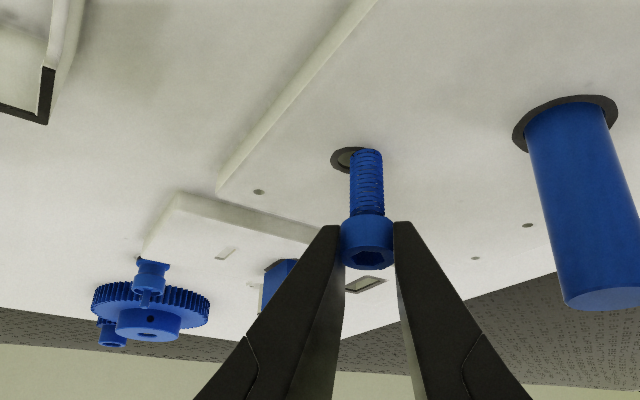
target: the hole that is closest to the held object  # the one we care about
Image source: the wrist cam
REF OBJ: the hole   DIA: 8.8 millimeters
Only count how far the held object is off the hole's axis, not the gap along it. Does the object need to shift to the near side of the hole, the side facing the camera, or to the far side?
far
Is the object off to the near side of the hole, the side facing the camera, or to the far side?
near
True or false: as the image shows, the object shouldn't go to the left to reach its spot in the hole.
False
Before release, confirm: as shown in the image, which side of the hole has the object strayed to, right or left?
Right
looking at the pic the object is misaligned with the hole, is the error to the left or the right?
to the right
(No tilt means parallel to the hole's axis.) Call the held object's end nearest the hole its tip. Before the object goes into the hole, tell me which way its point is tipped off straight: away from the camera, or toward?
Away
